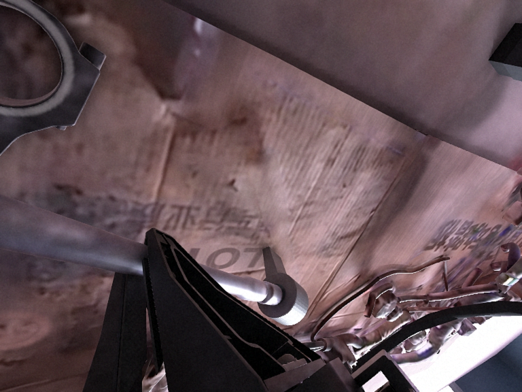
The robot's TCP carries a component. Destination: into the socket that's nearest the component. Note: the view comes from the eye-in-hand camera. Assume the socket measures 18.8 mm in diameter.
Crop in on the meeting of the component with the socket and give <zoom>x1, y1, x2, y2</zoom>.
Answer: <zoom>200, 250, 300, 350</zoom>
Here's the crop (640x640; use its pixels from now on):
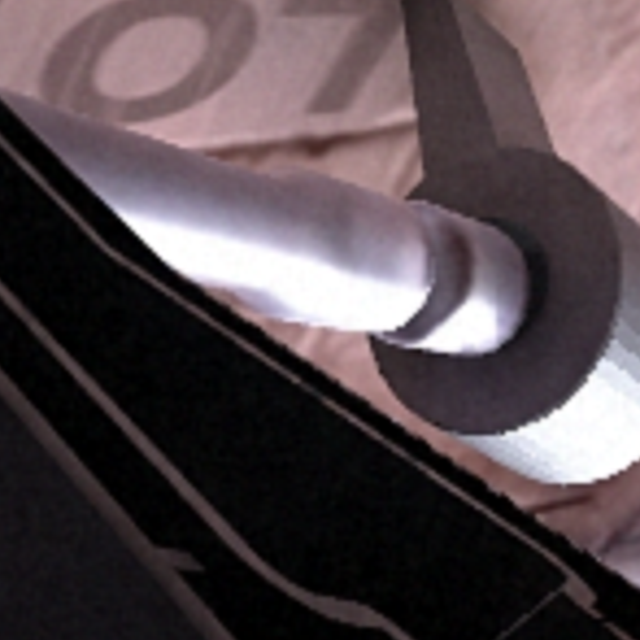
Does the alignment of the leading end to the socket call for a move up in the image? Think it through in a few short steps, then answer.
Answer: Leading end at (471, 288), socket at (488, 282)
Gap along the axis ≈ 3.3 mm
Pushed straight in, it lands at (481, 295)
Its miss has a component of 14.3 px down in the image
Scale that way ≈ 7.21 px/mm
Offset = 14.3 / 7.21 = 2.0 mm
Answer: yes
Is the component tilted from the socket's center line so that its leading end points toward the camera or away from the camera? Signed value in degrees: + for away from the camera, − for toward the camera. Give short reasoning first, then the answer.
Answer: Leading end at (471, 288)
50 mm back along its center line: (343, 253)
If it were straight, that would be at (296, 166)
The difference has a component of 79.6 px toward the camera
At about 6.82 px/mm, that's 79.6 / 6.82 = 11.7 mm
Its back end leans asin(11.7 / 50) = 14° that way, so its leading end points away from the camera
Answer: +14
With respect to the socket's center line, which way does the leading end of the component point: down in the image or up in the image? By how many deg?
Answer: up, 6 degrees
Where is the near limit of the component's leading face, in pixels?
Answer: (523, 323)
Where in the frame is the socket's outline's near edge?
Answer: (538, 317)
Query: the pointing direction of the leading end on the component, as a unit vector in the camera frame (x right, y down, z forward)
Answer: [0.34, 0.39, 0.86]
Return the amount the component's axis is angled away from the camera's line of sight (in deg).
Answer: 18 degrees
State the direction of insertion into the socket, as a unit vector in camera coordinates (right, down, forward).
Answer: [0.46, 0.55, 0.70]
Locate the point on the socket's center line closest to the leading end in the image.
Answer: (478, 275)
